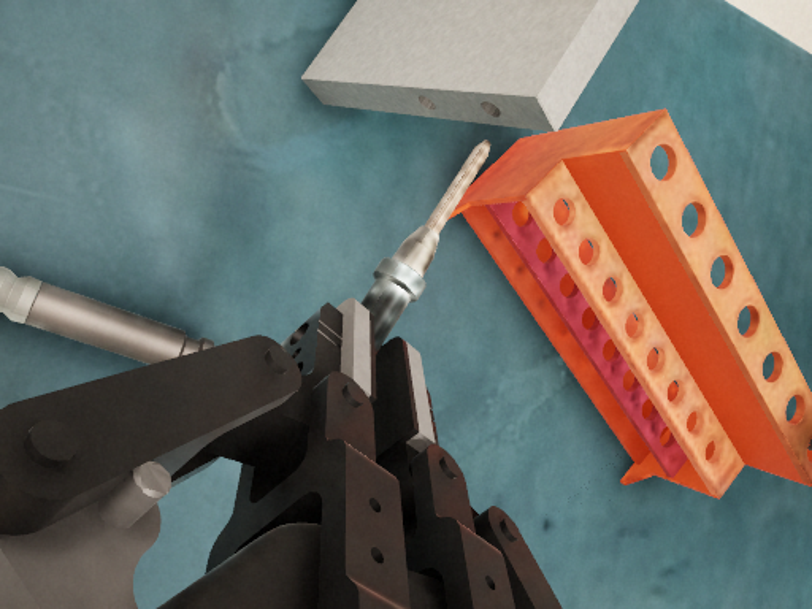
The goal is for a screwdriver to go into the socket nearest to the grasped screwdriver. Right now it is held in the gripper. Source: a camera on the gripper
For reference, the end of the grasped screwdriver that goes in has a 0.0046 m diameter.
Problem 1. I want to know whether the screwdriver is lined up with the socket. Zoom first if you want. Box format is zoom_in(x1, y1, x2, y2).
zoom_in(410, 50, 570, 210)
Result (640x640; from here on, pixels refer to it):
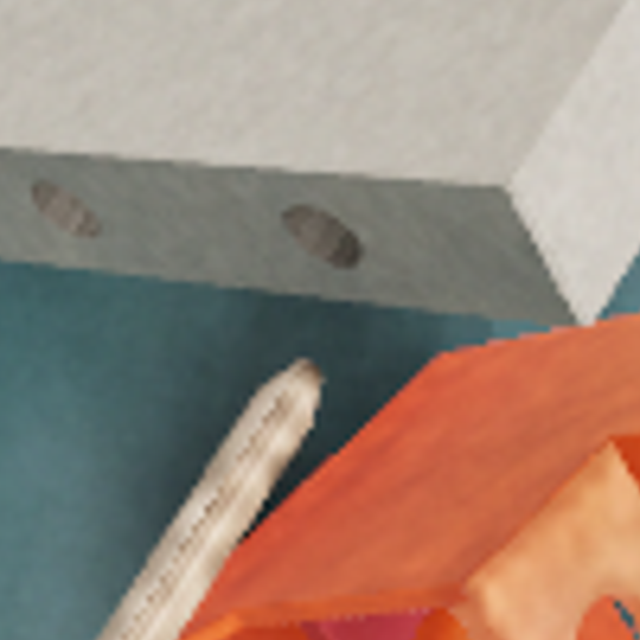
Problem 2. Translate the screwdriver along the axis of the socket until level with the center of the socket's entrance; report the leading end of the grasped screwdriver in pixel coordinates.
(374, 269)
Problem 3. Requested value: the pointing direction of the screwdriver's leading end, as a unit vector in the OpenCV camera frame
[0.51, -0.81, 0.30]
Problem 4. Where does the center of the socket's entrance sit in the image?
(323, 236)
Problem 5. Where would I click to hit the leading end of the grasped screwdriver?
(308, 369)
